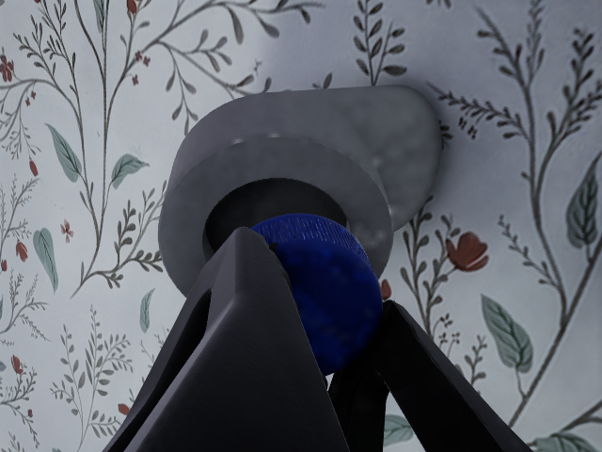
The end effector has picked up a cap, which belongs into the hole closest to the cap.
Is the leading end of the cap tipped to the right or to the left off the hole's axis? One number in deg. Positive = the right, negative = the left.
-5.9
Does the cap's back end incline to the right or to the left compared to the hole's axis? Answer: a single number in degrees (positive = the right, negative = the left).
5.9
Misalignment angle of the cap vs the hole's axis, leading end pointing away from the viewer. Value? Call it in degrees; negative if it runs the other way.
7.8
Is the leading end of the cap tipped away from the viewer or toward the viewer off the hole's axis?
Away
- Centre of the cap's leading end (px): (294, 283)
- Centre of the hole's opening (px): (277, 243)
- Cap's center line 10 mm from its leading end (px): (302, 310)
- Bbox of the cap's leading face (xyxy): [217, 212, 369, 348]
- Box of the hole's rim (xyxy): [202, 178, 350, 301]
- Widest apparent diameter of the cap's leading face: 154 px
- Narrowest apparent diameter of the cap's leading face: 133 px
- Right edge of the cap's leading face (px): (369, 275)
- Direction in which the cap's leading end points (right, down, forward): [-0.15, -0.40, 0.90]
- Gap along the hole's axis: 15 mm
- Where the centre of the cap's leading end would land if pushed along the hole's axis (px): (291, 242)
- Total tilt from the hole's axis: 9.8°
